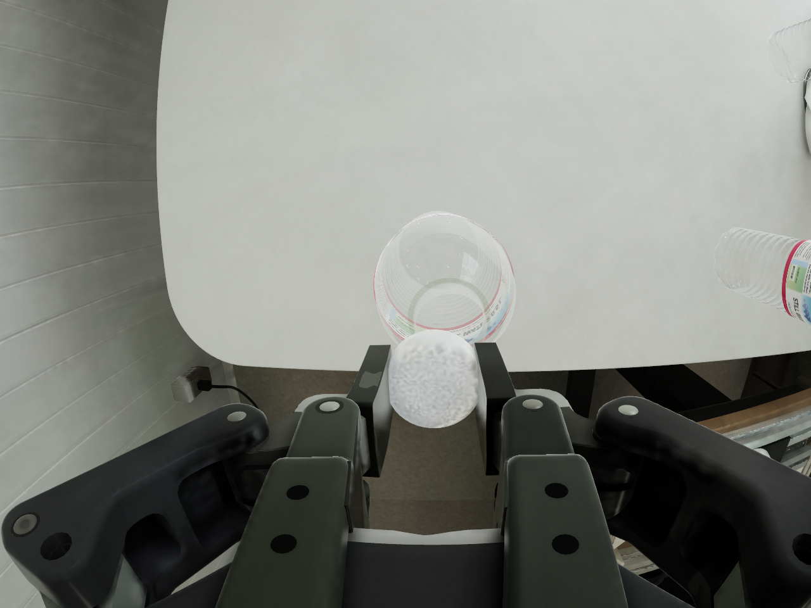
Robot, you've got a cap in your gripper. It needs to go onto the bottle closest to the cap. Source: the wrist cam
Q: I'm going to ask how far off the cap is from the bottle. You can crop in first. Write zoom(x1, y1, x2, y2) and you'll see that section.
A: zoom(340, 260, 570, 490)
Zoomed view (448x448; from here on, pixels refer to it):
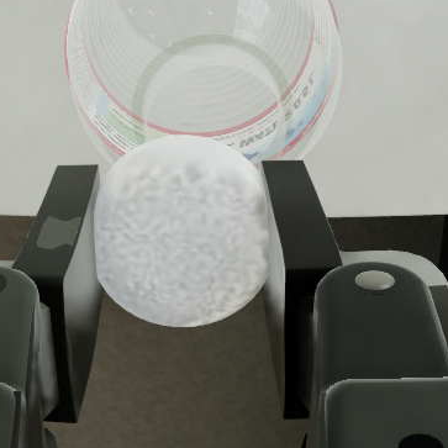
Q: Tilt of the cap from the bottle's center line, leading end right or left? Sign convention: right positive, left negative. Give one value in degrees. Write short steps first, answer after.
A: Leading end at (183, 218)
10 mm back along its center line: (182, 246)
If it were straight, that would be at (183, 248)
The difference has a component of 1.2 px left
At about 6.84 px/mm, that's 1.2 / 6.84 = 0.2 mm
Its rear end leans asin(0.2 / 10) = 1° that way, so its leading end points right
=> 1
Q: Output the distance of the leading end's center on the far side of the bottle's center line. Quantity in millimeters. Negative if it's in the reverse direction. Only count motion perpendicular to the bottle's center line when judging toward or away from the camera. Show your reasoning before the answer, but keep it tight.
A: Leading end at (183, 218), bottle at (215, 133)
Gap along the axis ≈ 3.5 mm
Pushed straight on, it lands at (183, 209)
Its miss has a component of 73.0 px away from the camera
Scale that way ≈ 5.78 px/mm
Offset = 73.0 / 5.78 = 12.6 mm
=> 12.6
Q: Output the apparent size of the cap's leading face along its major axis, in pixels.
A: 178
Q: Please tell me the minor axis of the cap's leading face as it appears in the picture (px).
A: 161
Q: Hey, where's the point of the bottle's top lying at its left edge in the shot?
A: (144, 139)
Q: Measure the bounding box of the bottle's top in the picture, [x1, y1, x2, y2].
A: [144, 64, 286, 198]
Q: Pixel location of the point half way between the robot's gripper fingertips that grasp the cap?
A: (183, 225)
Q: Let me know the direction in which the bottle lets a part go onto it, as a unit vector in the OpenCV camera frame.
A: [0.06, -0.27, 0.96]
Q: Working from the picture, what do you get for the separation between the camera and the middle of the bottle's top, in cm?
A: 11.7 cm
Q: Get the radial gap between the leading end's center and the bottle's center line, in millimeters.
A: 14.0
